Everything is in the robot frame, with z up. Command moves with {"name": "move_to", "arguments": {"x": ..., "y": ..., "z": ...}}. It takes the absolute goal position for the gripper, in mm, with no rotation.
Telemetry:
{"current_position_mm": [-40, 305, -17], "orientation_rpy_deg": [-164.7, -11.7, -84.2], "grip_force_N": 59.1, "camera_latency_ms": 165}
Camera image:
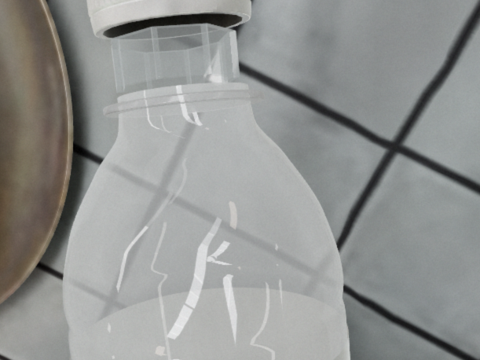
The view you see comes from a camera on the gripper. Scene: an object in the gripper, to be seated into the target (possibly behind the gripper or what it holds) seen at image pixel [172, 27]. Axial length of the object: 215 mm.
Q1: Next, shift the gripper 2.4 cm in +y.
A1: {"name": "move_to", "arguments": {"x": -40, "y": 329, "z": -17}}
